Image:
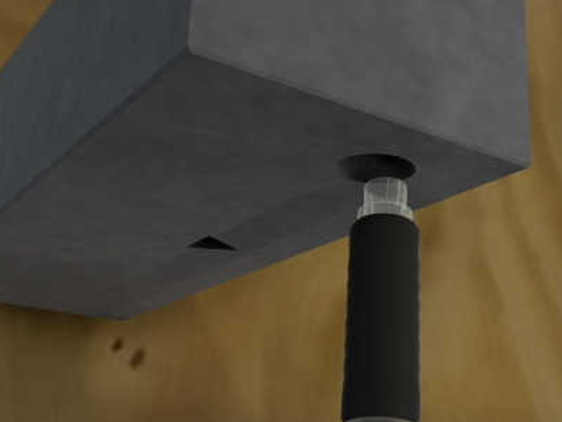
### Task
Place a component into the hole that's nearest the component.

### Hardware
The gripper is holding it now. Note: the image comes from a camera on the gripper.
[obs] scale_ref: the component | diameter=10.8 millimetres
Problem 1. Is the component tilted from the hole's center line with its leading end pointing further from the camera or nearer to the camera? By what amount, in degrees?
8 deg further
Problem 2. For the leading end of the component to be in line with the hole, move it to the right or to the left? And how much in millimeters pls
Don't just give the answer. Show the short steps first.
Leading end at (385, 187), hole at (375, 169)
Gap along the axis ≈ 2.9 mm
Pushed straight in, it lands at (385, 170)
Its miss has a component of 10.7 px to the right
Scale that way ≈ 6.35 px/mm
Offset = 10.7 / 6.35 = 1.7 mm
So: 1.7 mm left
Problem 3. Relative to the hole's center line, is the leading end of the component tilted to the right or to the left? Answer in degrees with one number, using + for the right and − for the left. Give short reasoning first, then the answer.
Leading end at (385, 187)
30 mm back along its center line: (381, 375)
If it were straight, that would be at (381, 381)
The difference has a component of 0.3 px to the left
At about 7.02 px/mm, that's 0.3 / 7.02 = 0.0 mm
Its back end leans asin(0.0 / 30) = 0° that way
So: 0
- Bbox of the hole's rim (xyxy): [334, 153, 415, 183]
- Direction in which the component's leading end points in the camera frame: [0.04, -0.88, 0.47]
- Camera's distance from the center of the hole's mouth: 13.8 cm
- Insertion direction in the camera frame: [0.03, -0.94, 0.34]
